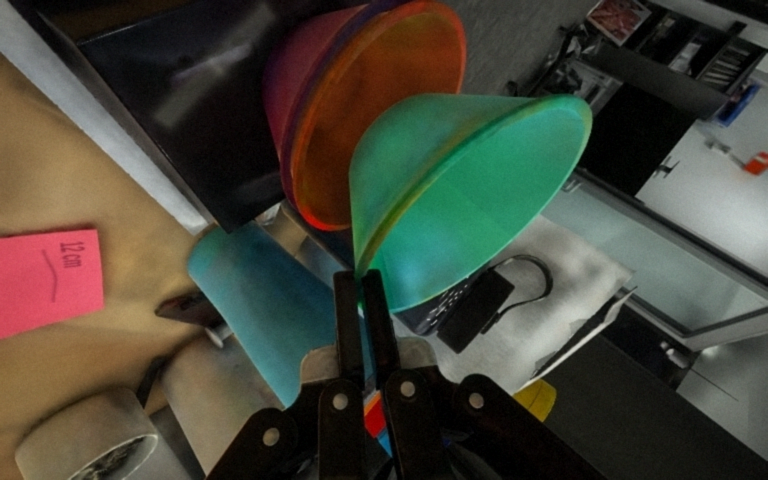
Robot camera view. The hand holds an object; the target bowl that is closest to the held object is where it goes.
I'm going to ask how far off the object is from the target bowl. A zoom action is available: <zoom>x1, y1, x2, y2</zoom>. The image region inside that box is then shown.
<zoom>210, 0, 560, 350</zoom>
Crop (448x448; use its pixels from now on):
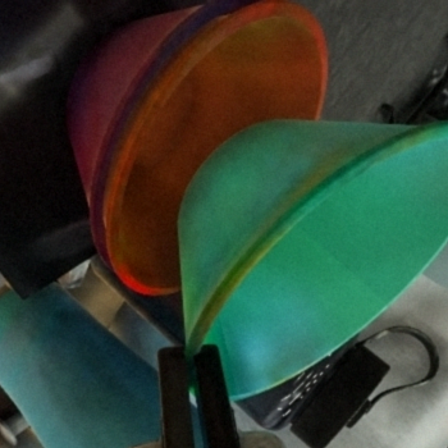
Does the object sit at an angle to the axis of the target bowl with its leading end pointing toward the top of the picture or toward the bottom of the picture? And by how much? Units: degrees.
8.7° up
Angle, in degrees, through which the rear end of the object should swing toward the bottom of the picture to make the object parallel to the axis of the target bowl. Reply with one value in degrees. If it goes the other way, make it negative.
-8.7
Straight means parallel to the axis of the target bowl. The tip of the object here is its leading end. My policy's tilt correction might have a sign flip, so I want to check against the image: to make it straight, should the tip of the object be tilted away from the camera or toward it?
The tip should be tilted toward the camera.
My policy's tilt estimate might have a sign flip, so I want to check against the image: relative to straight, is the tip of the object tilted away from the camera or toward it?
The tip is tilted away from the camera.
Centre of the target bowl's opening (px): [230, 175]
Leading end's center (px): [246, 193]
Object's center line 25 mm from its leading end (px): [283, 234]
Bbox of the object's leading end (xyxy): [176, 117, 309, 254]
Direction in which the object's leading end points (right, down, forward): [-0.54, -0.71, 0.45]
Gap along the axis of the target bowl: 10 mm
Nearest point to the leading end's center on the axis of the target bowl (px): [249, 188]
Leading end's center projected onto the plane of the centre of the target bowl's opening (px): [227, 180]
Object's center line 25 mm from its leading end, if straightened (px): [294, 229]
